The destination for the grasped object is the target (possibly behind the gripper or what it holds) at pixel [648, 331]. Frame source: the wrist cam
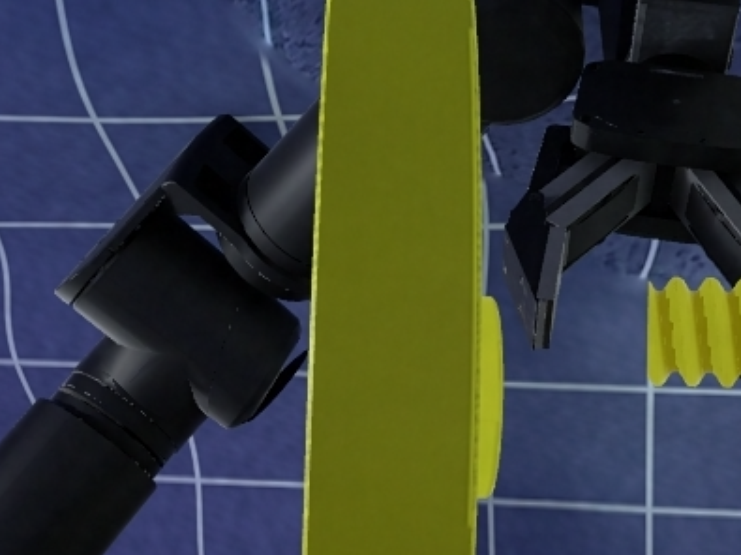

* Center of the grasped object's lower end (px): (490, 396)
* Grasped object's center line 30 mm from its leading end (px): (343, 393)
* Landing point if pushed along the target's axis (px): (647, 400)
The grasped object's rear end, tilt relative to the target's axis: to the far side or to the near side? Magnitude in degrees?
Near side, 15.0°
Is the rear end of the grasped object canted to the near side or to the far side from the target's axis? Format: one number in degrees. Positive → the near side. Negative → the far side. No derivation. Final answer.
15.0
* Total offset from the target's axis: 14 mm
